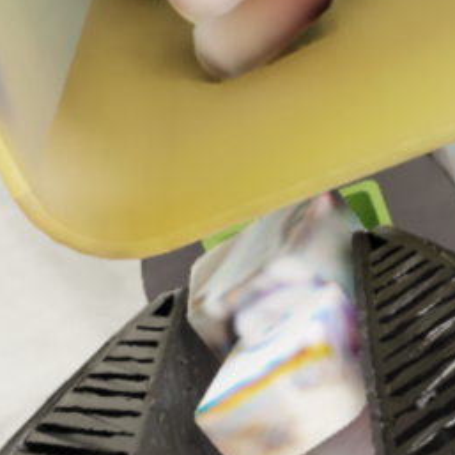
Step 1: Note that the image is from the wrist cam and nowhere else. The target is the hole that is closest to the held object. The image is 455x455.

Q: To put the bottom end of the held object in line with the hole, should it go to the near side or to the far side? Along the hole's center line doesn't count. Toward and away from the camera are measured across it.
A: Far side
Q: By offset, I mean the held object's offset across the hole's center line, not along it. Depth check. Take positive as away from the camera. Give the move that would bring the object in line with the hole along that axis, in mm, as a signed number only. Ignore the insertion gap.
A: +12.3
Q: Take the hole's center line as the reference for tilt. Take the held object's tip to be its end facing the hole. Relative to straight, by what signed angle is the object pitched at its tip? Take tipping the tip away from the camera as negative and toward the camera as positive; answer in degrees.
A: -7°
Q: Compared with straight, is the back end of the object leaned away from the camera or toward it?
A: Toward the camera
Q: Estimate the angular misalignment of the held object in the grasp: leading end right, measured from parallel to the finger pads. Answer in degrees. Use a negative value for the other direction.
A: -8
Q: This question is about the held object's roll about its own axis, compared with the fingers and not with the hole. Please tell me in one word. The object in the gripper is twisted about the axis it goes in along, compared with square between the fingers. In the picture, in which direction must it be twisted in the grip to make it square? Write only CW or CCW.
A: CW
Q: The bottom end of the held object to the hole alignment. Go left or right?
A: Right
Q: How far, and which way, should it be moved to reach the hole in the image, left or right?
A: 2.4 mm right
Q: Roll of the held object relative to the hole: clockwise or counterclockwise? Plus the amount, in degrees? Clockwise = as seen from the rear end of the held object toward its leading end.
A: Counterclockwise, 14°
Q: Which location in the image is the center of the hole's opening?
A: (312, 268)
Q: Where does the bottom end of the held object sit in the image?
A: (295, 267)
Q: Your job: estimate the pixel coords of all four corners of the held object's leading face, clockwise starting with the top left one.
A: (190, 261), (326, 172), (397, 273), (266, 357)
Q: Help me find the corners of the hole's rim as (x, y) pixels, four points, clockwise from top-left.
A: (212, 240), (367, 188), (406, 295), (260, 344)
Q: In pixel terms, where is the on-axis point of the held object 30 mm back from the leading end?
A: (309, 359)
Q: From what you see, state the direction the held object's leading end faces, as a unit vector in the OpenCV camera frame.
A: [-0.16, -0.38, 0.91]
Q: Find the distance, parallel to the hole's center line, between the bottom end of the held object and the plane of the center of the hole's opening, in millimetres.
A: 22.0 mm
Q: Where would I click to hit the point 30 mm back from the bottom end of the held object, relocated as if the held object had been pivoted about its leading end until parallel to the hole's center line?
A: (305, 387)
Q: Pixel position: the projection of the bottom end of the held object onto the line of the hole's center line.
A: (320, 341)
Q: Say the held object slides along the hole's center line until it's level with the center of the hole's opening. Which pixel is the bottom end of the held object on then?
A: (289, 199)
